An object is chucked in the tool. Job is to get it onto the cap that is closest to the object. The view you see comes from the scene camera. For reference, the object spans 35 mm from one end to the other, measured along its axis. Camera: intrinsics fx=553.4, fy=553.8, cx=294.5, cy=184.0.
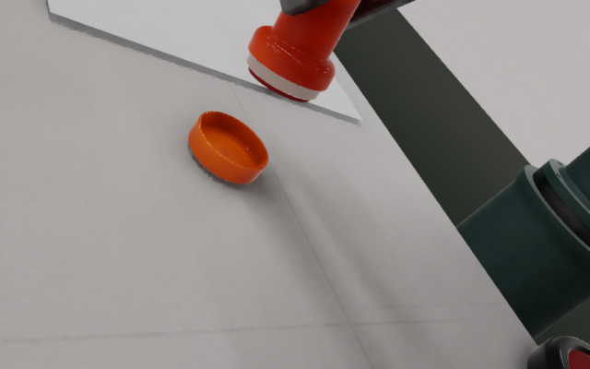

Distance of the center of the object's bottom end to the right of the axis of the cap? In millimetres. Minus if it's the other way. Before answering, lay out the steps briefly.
Bottom at [279, 83], cap at [234, 139]
Gap along the axis ≈ 22.6 mm
Pushed straight on, it lands at [237, 137]
Its miss has a component of 1.4 px right
Scale that way ≈ 3.28 px/mm
Offset = 1.4 / 3.28 = 0.4 mm
=> +0.4

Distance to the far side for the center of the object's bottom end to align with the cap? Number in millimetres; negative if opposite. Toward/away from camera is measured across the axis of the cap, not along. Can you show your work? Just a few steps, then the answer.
Bottom at [279, 83], cap at [234, 139]
Gap along the axis ≈ 22.6 mm
Pushed straight on, it lands at [237, 137]
Its miss has a component of 3.1 px to the far side
Scale that way ≈ 1.56 px/mm
Offset = 3.1 / 1.56 = 2.0 mm
=> -2.0

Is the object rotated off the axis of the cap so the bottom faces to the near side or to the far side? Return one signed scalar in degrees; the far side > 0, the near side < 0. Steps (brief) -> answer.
If it were straight, the object would be seen about 68° from end-on
It's seen about 74° from end-on
Its rear end leans 74 - 68 = 6° to the far side, so its bottom points to the near side
=> -6
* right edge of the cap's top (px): [267, 164]
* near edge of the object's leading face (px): [272, 92]
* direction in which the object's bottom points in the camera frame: [-0.47, 0.78, 0.41]
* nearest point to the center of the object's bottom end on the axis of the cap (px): [276, 84]
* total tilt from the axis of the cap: 11 degrees
